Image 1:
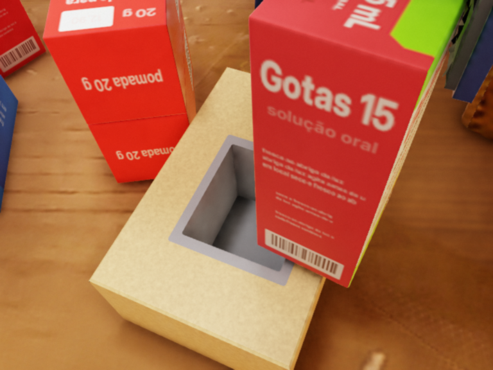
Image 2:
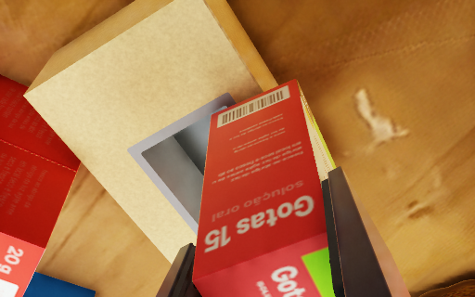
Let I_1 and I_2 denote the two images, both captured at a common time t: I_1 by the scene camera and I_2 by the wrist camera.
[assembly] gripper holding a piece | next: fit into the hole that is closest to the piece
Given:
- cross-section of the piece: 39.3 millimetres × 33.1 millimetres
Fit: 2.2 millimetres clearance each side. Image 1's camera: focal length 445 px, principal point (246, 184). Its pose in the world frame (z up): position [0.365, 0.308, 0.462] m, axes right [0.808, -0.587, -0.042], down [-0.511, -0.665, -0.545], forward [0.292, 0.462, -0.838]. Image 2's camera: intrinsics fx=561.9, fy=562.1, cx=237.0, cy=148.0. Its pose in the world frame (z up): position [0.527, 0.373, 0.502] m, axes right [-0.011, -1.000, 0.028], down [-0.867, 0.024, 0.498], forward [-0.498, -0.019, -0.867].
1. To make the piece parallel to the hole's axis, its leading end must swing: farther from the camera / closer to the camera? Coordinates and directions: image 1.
farther
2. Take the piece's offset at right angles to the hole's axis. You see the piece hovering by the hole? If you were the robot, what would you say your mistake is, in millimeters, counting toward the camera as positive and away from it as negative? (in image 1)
+7 mm
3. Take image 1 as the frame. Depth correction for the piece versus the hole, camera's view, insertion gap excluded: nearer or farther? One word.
farther
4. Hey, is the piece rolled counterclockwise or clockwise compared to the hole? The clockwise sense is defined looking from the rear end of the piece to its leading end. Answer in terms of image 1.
clockwise
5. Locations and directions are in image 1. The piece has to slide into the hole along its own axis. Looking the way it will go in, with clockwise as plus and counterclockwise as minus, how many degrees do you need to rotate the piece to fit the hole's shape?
-6°
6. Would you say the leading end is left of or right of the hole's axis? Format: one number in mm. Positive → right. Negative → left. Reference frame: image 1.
26
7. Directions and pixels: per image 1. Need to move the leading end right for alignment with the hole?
no
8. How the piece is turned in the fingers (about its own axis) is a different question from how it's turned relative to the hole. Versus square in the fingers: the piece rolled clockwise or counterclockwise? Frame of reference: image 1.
clockwise
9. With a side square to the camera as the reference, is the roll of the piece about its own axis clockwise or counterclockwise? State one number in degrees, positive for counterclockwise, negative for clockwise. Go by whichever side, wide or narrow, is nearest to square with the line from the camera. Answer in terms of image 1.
-14
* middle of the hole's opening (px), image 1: (253, 202)
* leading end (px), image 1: (324, 221)
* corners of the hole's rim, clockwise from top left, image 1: (232, 143), (321, 172), (279, 272), (181, 233)
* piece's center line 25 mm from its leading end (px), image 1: (333, 178)
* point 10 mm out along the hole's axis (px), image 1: (252, 187)
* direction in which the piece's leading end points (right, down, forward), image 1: [0.04, 0.58, 0.81]
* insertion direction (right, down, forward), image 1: [0.04, 0.54, 0.84]
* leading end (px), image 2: (274, 141)
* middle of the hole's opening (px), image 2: (214, 172)
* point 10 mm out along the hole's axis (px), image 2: (213, 187)
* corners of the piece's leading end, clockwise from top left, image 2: (210, 114), (296, 77), (336, 166), (255, 198)
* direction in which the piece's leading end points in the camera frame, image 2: [0.01, -0.47, 0.88]
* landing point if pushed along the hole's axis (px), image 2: (274, 138)
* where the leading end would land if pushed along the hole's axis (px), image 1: (324, 224)
